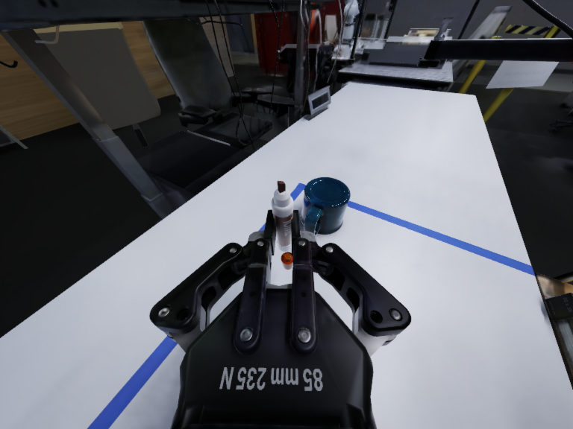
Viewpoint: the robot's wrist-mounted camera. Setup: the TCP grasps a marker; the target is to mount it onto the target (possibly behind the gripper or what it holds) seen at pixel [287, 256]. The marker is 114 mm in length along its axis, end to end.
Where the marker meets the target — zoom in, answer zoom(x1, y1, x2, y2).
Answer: zoom(230, 180, 330, 280)
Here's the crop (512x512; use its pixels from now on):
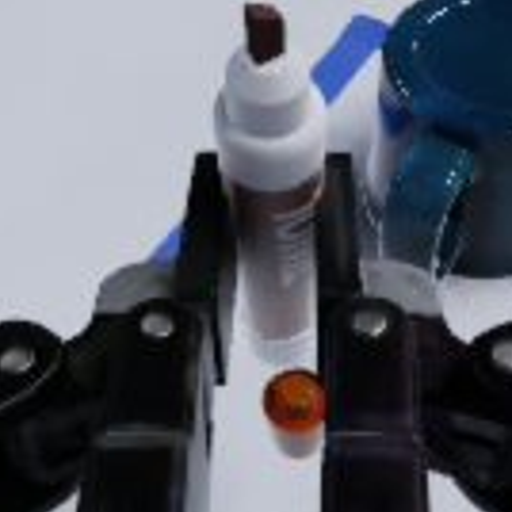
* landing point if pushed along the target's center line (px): (285, 391)
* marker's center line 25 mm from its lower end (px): (279, 287)
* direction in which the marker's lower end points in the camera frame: [0.01, 0.52, 0.86]
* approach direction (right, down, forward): [0.03, 0.66, 0.75]
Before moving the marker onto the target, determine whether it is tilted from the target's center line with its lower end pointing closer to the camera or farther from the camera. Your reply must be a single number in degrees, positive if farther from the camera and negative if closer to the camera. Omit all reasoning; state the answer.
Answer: 10
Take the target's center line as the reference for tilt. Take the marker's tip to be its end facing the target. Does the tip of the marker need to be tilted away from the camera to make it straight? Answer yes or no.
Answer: no
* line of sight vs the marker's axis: 21 degrees
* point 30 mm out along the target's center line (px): (293, 329)
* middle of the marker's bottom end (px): (281, 330)
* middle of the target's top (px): (296, 389)
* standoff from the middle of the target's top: 3.07 cm
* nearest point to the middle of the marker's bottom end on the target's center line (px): (293, 328)
